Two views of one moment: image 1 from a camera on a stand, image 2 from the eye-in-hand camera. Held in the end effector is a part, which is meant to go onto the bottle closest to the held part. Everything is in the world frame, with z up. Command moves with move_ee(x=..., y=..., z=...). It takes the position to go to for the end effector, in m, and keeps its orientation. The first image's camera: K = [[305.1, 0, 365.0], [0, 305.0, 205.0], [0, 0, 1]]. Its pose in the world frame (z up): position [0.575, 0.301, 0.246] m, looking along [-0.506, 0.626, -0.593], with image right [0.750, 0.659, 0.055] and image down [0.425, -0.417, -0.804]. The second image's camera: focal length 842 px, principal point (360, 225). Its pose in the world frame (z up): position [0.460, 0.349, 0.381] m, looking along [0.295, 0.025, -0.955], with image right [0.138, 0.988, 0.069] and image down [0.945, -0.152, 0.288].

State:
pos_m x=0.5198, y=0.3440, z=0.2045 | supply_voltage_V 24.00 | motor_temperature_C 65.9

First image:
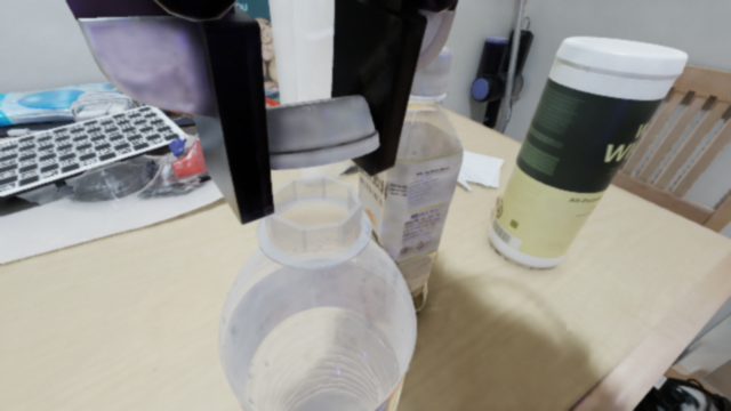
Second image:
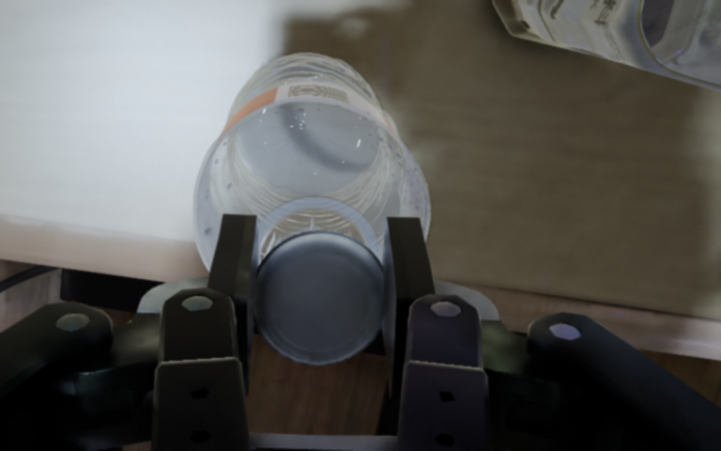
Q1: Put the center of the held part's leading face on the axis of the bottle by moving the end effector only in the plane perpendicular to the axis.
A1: move_ee(x=0.5195, y=0.3425, z=0.2045)
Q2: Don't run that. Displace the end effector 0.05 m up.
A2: move_ee(x=0.5198, y=0.3440, z=0.2545)
